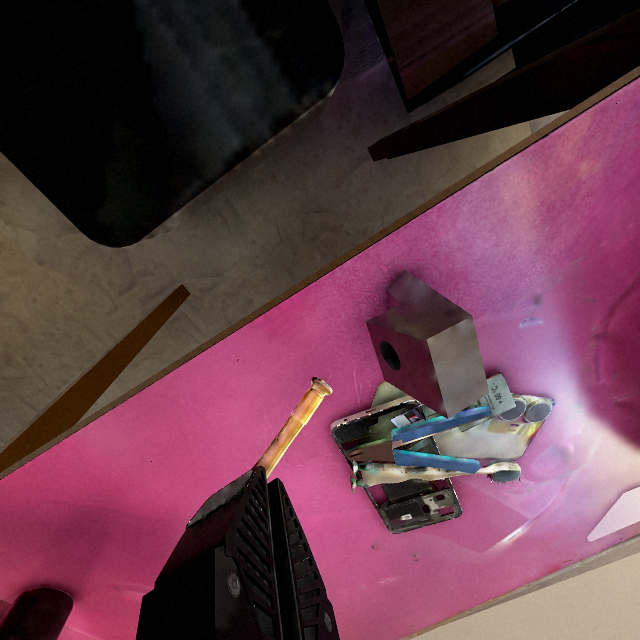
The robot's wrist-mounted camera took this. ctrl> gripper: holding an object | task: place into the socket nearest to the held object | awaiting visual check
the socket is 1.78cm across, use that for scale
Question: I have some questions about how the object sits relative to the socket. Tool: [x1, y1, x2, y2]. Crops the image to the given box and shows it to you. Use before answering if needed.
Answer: [190, 300, 410, 520]
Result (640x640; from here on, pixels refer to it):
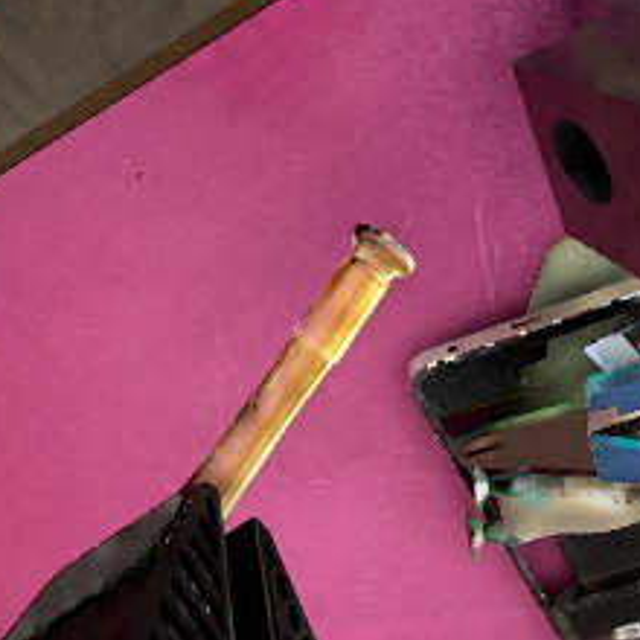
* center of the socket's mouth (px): x=581, y=161
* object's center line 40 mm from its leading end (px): x=251, y=435
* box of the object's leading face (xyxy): [357, 219, 418, 265]
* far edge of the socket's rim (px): x=564, y=170
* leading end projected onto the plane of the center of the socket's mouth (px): x=551, y=158
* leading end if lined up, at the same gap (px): x=406, y=252
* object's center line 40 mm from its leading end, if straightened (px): x=184, y=346

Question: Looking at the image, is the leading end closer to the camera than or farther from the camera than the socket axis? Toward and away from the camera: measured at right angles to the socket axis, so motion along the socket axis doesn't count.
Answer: farther

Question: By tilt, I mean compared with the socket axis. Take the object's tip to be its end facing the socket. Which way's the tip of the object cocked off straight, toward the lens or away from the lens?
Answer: Away

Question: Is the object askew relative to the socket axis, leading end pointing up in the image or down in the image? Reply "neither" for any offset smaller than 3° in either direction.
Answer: up

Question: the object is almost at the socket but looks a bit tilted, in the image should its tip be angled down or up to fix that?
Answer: its tip should be angled down.
